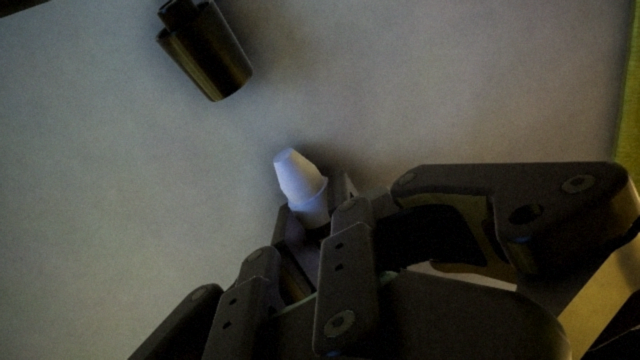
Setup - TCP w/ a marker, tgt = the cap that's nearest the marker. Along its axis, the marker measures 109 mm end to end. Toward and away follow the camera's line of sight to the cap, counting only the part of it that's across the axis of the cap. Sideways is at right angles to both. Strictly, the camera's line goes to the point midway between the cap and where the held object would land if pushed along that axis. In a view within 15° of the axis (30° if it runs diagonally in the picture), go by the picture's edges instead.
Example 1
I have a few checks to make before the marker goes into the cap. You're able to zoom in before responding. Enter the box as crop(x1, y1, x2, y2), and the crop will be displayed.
crop(110, 60, 350, 300)
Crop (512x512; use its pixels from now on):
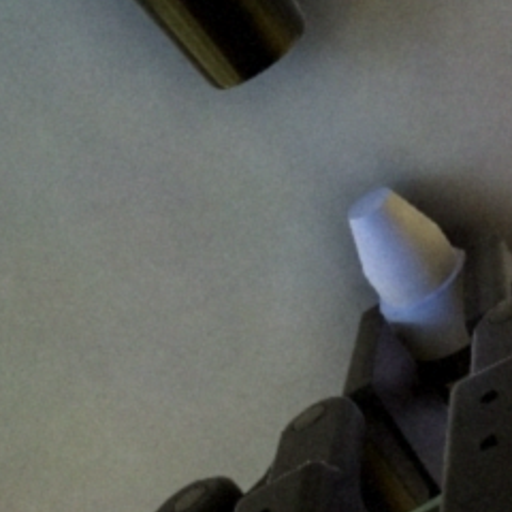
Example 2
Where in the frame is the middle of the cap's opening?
(258, 52)
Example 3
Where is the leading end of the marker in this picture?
(368, 203)
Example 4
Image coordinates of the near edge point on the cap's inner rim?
(268, 66)
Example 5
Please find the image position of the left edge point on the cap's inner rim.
(216, 83)
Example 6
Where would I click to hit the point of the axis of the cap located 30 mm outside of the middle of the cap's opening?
(370, 205)
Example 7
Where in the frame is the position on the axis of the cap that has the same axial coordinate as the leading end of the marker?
(374, 210)
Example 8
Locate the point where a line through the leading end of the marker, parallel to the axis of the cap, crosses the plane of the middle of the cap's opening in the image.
(254, 47)
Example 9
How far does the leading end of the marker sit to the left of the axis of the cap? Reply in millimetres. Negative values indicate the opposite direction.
0
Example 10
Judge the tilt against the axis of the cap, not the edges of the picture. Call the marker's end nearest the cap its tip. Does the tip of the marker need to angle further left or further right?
Further left
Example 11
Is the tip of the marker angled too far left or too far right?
Too far right
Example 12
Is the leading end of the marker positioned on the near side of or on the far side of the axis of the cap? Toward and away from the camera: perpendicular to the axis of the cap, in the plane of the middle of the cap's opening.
far side
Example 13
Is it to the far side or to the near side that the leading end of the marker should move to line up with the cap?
near side
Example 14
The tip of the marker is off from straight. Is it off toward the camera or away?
away
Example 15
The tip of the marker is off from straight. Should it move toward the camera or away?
toward
